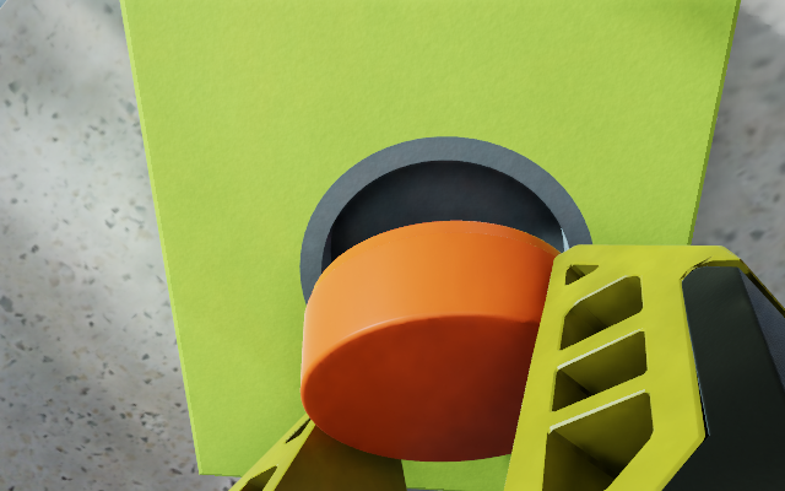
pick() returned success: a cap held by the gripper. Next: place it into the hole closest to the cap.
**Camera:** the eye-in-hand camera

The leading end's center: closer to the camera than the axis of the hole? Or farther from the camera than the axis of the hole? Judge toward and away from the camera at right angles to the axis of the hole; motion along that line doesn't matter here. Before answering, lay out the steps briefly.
Leading end at (444, 312), hole at (444, 280)
Gap along the axis ≈ 15.6 mm
Pushed straight in, it lands at (446, 274)
Its miss has a component of 6.0 px closer to the camera
Scale that way ≈ 4.29 px/mm
Offset = 6.0 / 4.29 = 1.4 mm
So: closer
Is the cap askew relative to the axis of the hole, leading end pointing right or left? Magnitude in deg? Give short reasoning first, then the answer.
Leading end at (444, 312)
10 mm back along its center line: (448, 359)
If it were straight, that would be at (443, 342)
The difference has a component of 5.4 px right
At about 5.8 px/mm, that's 5.4 / 5.8 = 0.9 mm
Its rear end leans asin(0.9 / 10) = 5° that way, so its leading end points left
So: left, 5°
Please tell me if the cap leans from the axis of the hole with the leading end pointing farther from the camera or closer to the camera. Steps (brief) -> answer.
If it were straight, the cap would be seen about 30° from end-on
It's seen about 55° from end-on
Its rear end leans 55 - 30 = 25° farther from the camera, so its leading end points closer to the camera
So: closer
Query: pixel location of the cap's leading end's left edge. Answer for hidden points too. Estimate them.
(311, 316)
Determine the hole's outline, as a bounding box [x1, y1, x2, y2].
[321, 160, 571, 383]
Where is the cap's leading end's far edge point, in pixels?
(437, 380)
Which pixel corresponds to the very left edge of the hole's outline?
(321, 275)
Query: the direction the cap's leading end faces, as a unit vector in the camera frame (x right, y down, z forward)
[-0.01, -0.75, 0.66]
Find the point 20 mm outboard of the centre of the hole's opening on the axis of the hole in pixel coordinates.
(442, 331)
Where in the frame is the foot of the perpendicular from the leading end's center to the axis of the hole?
(442, 319)
